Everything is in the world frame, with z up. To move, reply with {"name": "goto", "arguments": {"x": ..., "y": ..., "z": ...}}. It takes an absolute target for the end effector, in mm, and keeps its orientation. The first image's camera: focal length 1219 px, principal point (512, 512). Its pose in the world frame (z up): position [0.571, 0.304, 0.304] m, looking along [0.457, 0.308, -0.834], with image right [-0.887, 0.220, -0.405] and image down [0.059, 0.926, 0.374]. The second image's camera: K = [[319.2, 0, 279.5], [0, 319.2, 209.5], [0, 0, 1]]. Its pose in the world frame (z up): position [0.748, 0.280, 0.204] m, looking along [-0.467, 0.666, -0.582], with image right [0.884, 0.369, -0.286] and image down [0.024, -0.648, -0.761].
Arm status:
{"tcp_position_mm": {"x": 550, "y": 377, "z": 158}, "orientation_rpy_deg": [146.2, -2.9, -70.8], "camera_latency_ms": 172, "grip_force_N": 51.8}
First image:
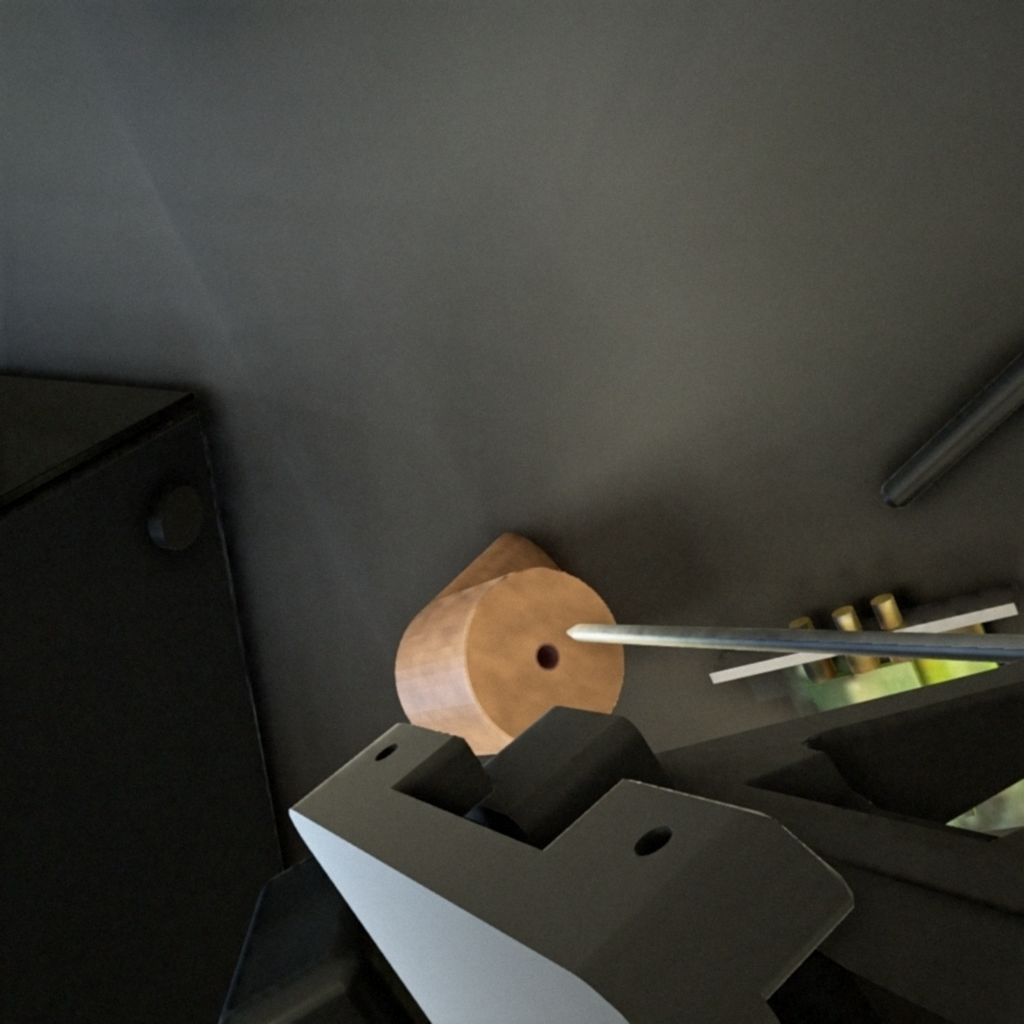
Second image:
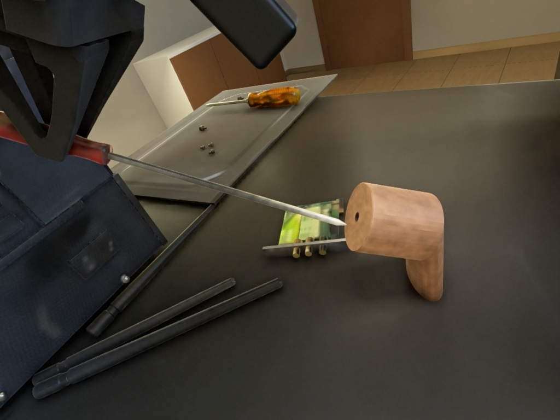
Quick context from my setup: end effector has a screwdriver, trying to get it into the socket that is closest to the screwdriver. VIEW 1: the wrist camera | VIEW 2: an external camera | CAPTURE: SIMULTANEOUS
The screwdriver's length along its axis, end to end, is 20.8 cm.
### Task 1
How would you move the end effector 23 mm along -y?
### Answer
{"name": "goto", "arguments": {"x": 550, "y": 354, "z": 158}}
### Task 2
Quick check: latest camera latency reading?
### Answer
172 ms
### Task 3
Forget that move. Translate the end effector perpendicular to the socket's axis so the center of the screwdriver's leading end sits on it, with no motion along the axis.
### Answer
{"name": "goto", "arguments": {"x": 551, "y": 380, "z": 163}}
